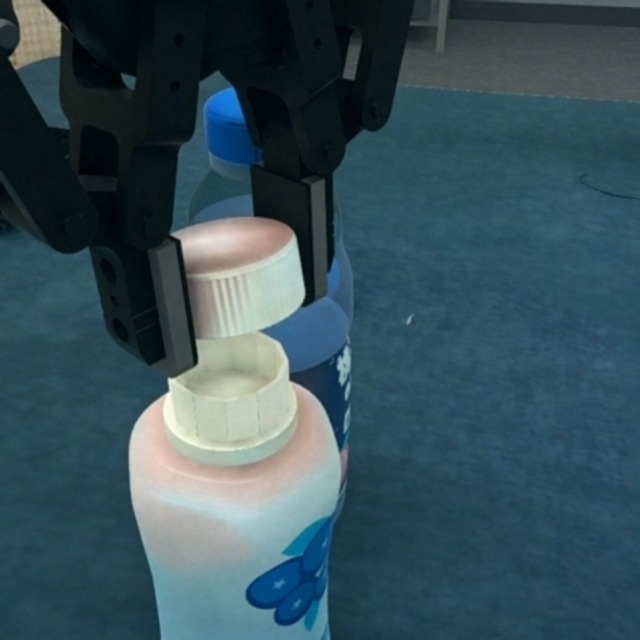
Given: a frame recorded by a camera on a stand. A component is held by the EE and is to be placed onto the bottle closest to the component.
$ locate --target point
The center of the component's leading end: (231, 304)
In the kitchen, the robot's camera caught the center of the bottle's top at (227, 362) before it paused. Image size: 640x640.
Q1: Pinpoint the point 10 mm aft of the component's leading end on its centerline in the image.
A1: (224, 270)

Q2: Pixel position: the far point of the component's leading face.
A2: (229, 276)

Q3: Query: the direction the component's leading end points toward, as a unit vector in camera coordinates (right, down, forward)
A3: [0.13, 0.89, 0.44]

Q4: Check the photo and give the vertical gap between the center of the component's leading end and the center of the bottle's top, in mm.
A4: 21

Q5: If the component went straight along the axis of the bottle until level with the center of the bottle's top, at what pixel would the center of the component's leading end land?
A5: (235, 366)

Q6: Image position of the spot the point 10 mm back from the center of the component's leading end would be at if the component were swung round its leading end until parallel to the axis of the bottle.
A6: (228, 272)

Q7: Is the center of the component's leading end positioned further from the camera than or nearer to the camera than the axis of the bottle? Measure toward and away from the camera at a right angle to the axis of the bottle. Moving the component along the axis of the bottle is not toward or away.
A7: Nearer

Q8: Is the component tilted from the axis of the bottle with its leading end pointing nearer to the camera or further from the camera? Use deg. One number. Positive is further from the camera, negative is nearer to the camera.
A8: -10

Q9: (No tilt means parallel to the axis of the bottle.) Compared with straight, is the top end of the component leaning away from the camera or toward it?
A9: Away

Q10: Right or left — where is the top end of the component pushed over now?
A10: It is pushed over to the left.

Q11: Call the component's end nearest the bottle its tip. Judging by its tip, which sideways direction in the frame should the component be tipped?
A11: Left
